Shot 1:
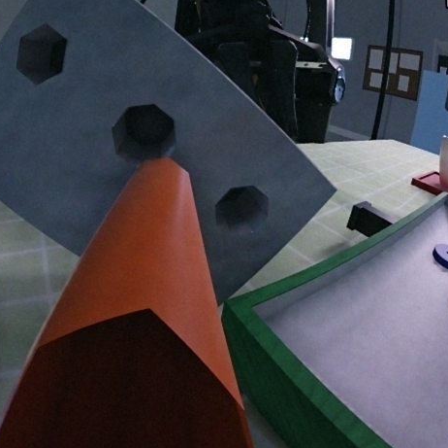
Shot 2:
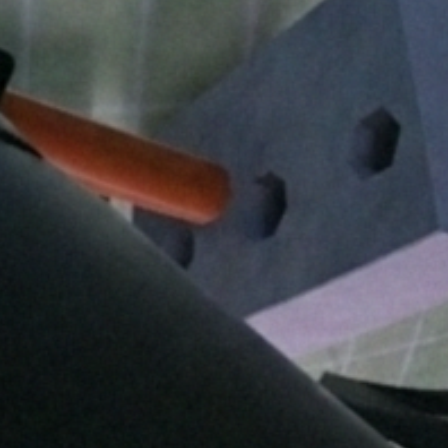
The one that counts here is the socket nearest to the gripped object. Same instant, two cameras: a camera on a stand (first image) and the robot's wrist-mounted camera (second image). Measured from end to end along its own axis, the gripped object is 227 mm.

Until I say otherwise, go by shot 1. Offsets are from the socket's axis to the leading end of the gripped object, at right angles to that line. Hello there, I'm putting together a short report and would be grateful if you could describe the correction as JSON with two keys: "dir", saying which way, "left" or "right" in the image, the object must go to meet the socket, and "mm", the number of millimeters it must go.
{"dir": "left", "mm": 6.2}

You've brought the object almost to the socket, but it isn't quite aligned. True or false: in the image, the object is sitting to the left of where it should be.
False

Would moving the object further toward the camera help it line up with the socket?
Yes

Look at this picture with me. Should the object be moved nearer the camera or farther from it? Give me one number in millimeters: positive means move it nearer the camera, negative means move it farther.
+10.9 mm

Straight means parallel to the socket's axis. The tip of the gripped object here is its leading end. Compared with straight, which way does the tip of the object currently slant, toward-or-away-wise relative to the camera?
Away from the camera

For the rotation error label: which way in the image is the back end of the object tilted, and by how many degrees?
Left, 4°

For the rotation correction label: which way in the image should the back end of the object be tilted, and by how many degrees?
Right, 4°
